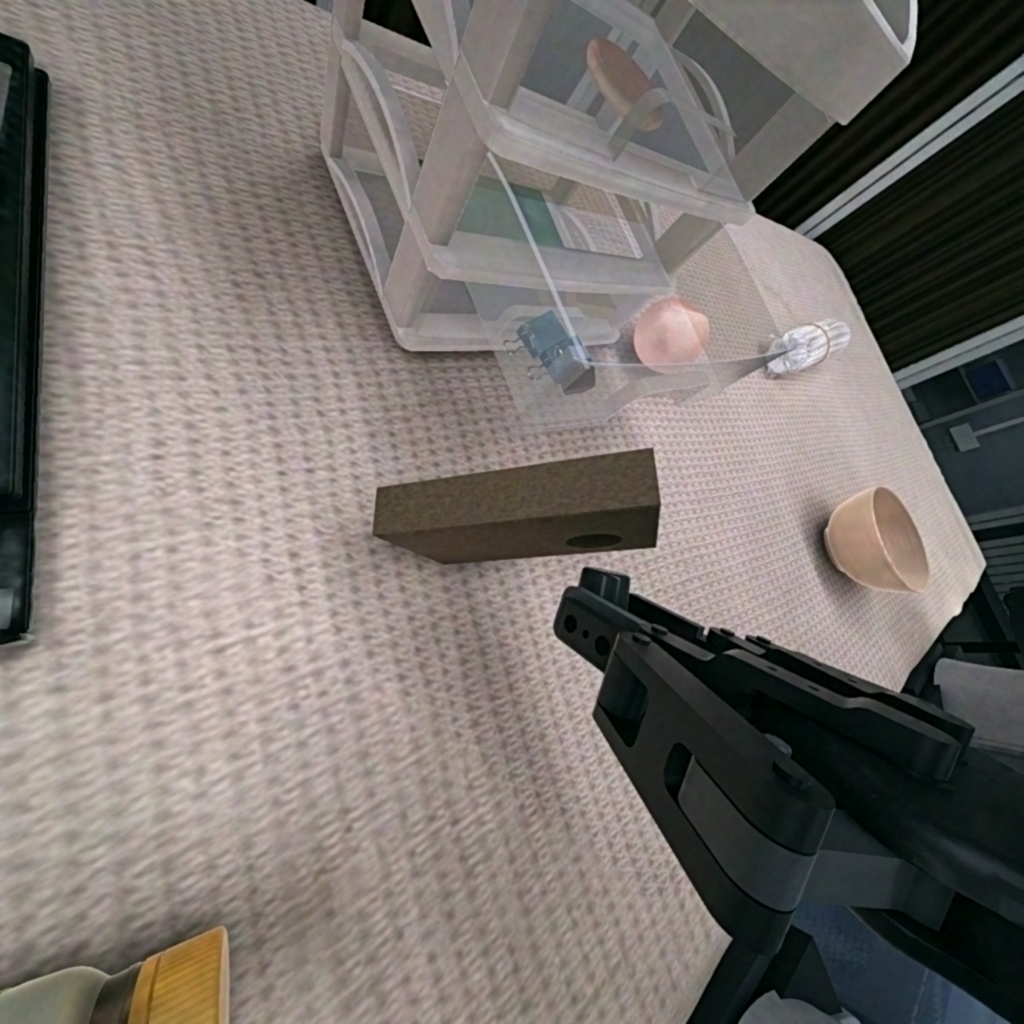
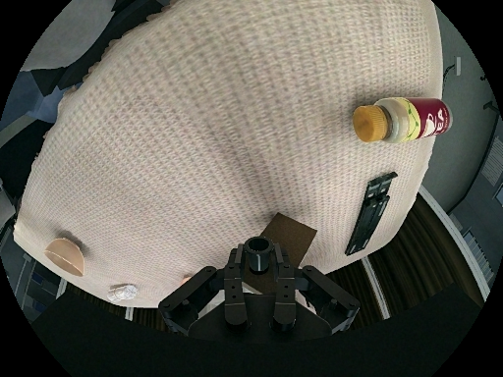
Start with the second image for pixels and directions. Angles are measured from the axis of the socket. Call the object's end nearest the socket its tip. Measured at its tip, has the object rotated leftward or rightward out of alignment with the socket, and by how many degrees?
Rightward, 2°
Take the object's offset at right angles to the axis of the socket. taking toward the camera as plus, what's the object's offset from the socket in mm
+6 mm
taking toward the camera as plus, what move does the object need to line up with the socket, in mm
-6 mm
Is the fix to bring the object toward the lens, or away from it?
Away from the lens, 6 mm.
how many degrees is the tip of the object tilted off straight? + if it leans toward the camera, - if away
+20°
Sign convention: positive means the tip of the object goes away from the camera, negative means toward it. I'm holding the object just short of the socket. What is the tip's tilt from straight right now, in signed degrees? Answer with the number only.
-20
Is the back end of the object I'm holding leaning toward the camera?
No.
